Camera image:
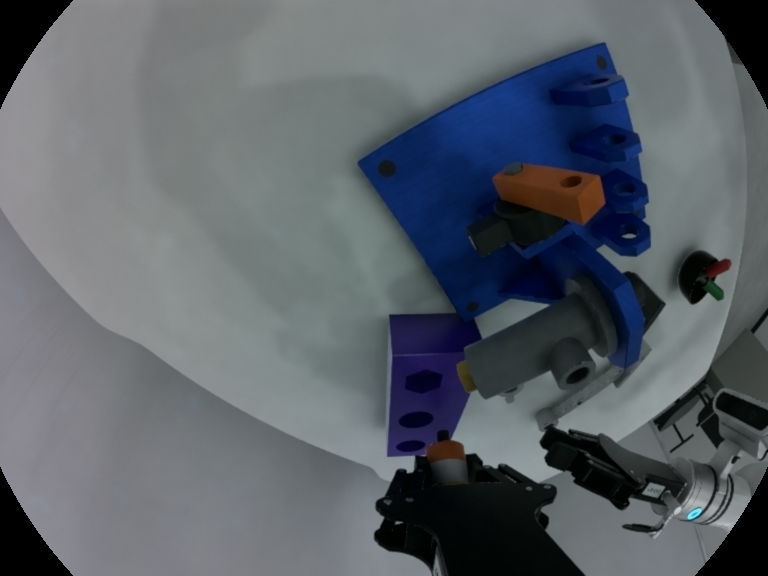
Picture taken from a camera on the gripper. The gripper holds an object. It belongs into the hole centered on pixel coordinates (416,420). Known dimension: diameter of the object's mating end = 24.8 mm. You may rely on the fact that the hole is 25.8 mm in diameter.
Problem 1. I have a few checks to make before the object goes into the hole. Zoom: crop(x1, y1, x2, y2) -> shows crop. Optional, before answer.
crop(360, 380, 500, 520)
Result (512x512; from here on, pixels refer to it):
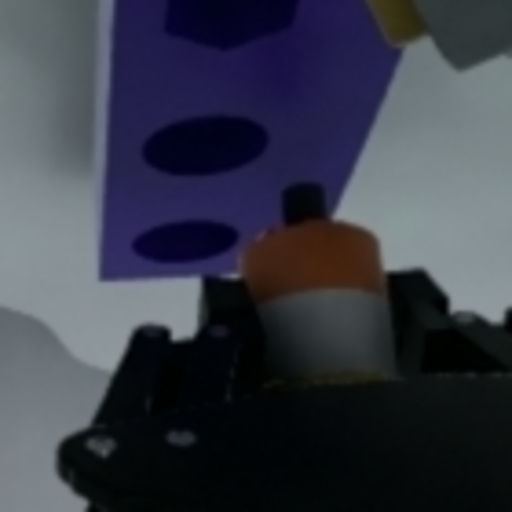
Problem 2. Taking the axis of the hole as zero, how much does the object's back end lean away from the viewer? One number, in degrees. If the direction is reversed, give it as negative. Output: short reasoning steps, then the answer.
If it were straight, the object would be seen about 64° from end-on
It's seen about 62° from end-on
Its back end leans 64 - 62 = 2° toward the viewer, so its leading end points away from the viewer
=> -2
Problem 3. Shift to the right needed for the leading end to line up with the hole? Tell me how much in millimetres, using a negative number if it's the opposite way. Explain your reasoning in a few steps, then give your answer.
Leading end at (302, 190), hole at (205, 147)
Gap along the axis ≈ 11.8 mm
Pushed straight in, it lands at (294, 140)
Its miss has a component of 88.5 px to the right
Scale that way ≈ 4.97 px/mm
Offset = 88.5 / 4.97 = 17.8 mm
=> -17.8
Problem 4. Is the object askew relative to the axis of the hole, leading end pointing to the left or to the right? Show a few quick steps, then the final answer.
Leading end at (302, 190)
30 mm back along its center line: (316, 327)
If it were straight, that would be at (326, 328)
The difference has a component of 10.1 px to the left
At about 5.53 px/mm, that's 10.1 / 5.53 = 1.8 mm
Its back end leans asin(1.8 / 30) = 3° that way, so its leading end points to the right
=> right
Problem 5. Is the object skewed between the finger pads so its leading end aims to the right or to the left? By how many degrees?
0 degrees
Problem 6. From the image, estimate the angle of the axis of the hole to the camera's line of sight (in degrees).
61 degrees
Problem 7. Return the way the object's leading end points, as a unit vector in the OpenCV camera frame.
[0.03, -0.54, 0.84]
